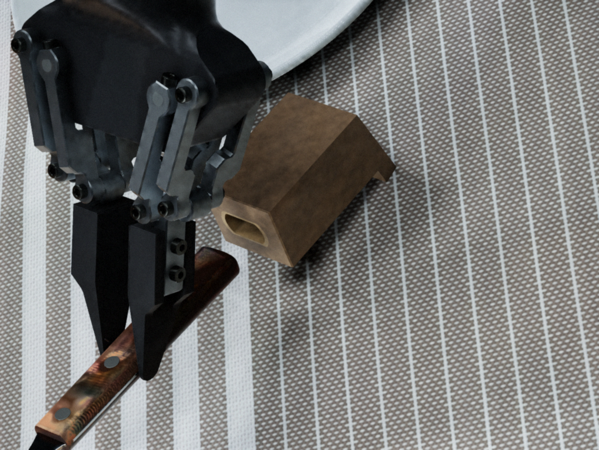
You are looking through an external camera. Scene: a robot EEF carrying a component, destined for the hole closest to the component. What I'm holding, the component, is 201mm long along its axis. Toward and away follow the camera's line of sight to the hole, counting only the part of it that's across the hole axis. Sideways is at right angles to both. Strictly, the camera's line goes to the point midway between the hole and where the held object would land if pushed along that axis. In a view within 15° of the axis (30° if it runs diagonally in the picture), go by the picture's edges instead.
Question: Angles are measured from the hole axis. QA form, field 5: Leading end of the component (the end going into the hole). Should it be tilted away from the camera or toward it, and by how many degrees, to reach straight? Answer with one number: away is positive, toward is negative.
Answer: -6°
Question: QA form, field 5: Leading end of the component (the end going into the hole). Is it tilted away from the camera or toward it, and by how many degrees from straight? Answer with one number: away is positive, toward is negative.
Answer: 6°
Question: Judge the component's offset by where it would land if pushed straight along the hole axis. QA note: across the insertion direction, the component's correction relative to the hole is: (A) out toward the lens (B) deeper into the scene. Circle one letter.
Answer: A
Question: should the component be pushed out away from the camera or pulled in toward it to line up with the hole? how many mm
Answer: pulled in toward the camera, 11 mm
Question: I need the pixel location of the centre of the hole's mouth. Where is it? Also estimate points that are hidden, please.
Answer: (244, 228)
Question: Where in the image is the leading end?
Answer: (223, 256)
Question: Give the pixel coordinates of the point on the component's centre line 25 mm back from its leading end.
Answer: (182, 300)
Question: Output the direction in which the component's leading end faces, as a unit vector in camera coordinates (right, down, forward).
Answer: [0.58, -0.63, 0.51]
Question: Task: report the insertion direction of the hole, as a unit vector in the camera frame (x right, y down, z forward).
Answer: [0.60, -0.68, 0.42]
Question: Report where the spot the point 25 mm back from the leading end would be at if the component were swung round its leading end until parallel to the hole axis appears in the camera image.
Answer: (181, 303)
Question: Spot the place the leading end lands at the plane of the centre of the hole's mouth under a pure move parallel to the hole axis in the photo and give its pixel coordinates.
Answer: (239, 239)
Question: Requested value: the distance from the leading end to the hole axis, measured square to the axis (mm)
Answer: 11
